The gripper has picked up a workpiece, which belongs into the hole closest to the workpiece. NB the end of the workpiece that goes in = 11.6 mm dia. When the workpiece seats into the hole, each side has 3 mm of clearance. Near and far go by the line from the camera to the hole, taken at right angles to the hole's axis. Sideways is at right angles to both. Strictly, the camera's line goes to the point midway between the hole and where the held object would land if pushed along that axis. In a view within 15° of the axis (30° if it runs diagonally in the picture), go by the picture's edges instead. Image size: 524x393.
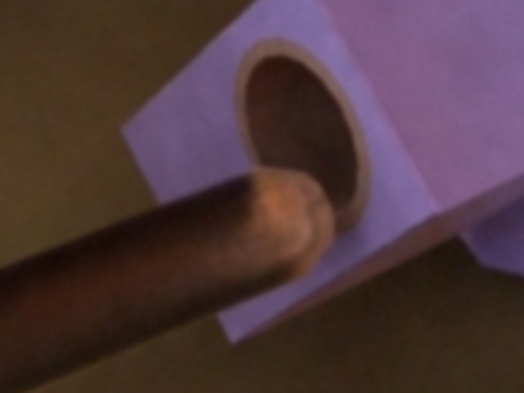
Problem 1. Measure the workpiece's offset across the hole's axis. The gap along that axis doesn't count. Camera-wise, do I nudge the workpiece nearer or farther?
farther
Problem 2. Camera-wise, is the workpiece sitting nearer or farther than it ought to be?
nearer
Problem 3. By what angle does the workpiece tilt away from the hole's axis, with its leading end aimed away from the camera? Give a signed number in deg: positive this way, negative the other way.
-4.4
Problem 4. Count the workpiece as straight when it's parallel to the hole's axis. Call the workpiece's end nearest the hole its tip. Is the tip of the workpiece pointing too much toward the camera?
Yes
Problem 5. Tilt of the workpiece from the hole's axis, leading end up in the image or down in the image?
down
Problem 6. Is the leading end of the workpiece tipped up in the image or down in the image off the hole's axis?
down
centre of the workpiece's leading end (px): [311, 209]
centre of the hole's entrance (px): [299, 136]
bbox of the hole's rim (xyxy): [244, 54, 358, 218]
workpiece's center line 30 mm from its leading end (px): [48, 316]
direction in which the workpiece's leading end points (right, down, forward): [0.86, -0.26, 0.44]
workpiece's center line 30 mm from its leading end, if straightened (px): [62, 323]
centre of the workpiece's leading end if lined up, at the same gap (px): [274, 147]
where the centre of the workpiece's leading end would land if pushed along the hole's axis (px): [336, 197]
